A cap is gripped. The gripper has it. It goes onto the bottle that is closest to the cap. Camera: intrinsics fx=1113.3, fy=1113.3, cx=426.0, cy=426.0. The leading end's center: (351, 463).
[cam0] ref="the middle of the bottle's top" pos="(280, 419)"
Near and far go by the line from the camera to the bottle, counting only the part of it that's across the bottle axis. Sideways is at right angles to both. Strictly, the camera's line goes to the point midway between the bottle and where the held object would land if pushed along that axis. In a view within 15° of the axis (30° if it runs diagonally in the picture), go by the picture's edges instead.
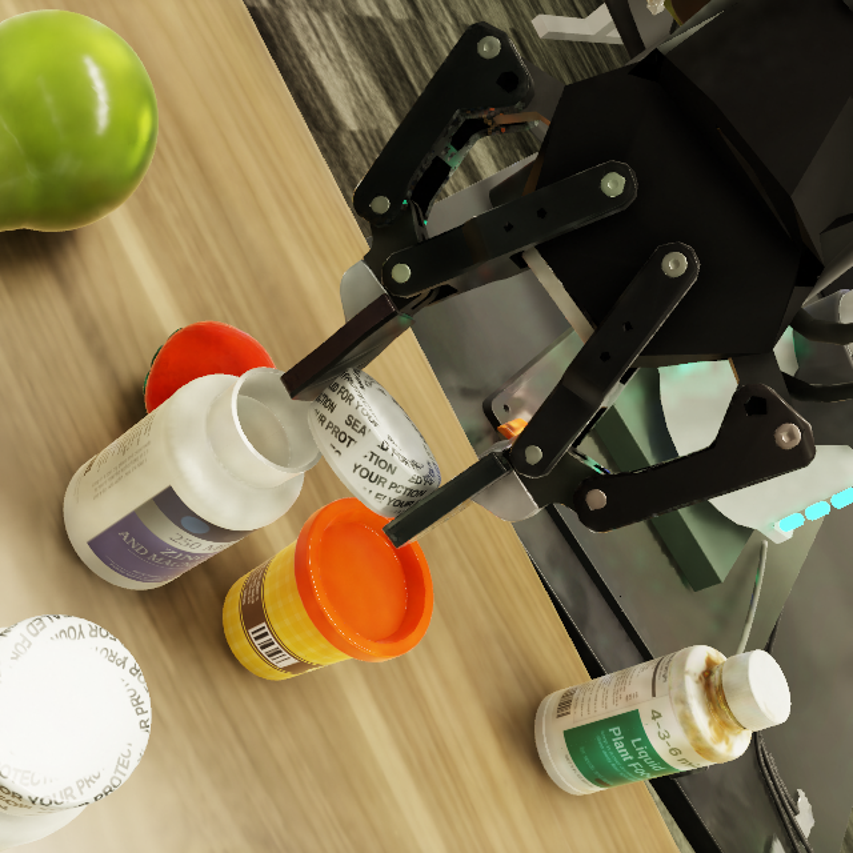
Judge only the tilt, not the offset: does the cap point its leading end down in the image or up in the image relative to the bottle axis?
Down

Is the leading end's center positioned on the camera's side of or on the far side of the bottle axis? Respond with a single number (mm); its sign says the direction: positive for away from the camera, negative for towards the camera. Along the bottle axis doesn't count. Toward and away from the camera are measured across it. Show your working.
Leading end at (351, 463), bottle at (280, 419)
Gap along the axis ≈ 8.8 mm
Pushed straight on, it lands at (331, 475)
Its miss has a component of 12.7 px away from the camera
Scale that way ≈ 2.57 px/mm
Offset = 12.7 / 2.57 = 4.9 mm
=> 4.9

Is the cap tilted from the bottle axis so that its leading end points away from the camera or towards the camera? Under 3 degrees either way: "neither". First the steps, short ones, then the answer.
If it were straight, the cap would be seen about 47° from end-on
It's seen about 74° from end-on
Its rear end leans 74 - 47 = 27° away from the camera, so its leading end points towards the camera
=> Towards

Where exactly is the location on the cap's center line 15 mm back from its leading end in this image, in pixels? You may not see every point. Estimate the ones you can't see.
(393, 430)

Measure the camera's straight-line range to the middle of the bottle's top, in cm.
30.5 cm

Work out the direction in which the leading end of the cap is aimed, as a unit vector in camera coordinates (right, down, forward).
[-0.77, 0.60, 0.21]

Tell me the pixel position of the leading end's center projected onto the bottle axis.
(299, 406)
